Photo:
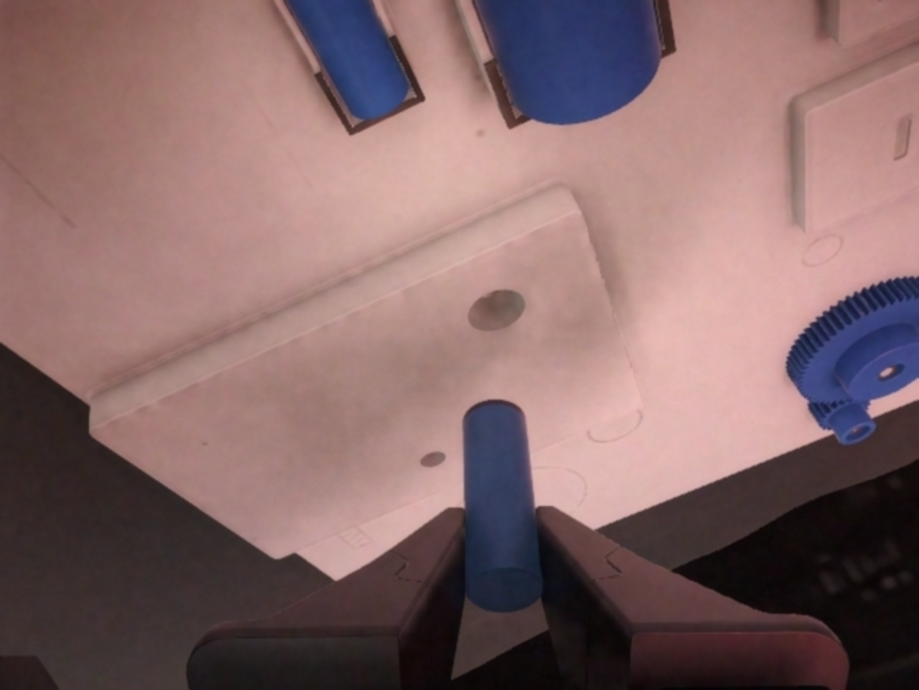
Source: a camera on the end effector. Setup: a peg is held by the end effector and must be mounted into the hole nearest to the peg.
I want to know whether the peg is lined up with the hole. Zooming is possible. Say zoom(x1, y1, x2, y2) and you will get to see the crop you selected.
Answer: zoom(150, 170, 670, 690)
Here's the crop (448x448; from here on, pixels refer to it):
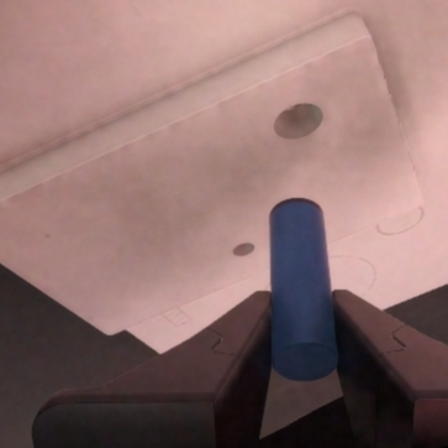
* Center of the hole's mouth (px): [298, 122]
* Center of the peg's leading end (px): [296, 216]
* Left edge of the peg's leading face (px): [270, 222]
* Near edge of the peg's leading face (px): [290, 197]
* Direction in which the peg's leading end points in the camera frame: [-0.01, -0.64, 0.77]
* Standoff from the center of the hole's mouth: 37.8 mm
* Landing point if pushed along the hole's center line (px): [264, 123]
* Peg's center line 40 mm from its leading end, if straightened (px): [338, 340]
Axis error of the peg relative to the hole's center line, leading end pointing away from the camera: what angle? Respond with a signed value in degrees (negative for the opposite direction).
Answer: 13
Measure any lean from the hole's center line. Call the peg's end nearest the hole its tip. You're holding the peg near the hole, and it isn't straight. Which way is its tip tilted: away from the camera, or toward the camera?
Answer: away
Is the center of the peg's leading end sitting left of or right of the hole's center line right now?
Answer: Left
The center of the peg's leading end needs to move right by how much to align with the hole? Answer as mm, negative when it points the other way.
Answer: 10.6
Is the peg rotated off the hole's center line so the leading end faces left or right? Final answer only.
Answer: Right
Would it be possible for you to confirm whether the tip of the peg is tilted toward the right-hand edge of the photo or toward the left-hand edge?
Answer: It is tilted toward the right-hand edge.
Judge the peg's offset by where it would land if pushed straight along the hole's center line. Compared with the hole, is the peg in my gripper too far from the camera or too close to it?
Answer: It's too close to the camera.
